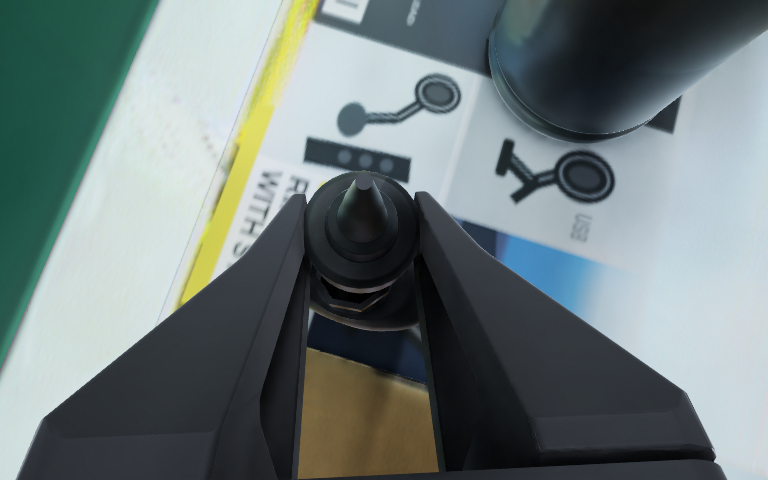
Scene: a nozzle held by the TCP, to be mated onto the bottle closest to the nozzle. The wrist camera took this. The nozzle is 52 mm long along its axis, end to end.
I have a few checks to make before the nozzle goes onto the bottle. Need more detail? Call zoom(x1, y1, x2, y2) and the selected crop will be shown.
zoom(240, 100, 470, 330)
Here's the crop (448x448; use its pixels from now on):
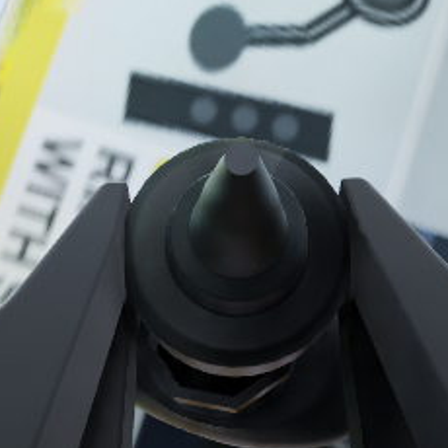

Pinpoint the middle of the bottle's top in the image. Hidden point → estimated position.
x=219, y=326

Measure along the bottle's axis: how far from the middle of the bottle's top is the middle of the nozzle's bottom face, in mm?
Can't tell exactly when looking along the axis: roughly 0 to 8 mm. A look from the side would help.

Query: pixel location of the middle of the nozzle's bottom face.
x=236, y=271

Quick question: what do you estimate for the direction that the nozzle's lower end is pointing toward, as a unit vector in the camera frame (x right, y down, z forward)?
[-0.05, 0.16, 0.99]

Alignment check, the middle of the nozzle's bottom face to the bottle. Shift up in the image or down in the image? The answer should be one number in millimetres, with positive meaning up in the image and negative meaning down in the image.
-6.5

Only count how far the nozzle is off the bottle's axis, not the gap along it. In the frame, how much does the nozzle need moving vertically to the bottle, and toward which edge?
6.5 mm, toward the bottom edge

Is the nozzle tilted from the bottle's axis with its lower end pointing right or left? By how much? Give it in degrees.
left, 1 degree

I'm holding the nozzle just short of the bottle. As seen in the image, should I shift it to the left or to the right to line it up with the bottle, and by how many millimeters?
To the left, 2.2 mm

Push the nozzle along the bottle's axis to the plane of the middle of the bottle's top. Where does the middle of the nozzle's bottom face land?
x=236, y=274

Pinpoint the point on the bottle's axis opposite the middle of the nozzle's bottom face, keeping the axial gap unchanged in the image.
x=218, y=323

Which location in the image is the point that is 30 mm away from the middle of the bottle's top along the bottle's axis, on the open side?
x=212, y=288
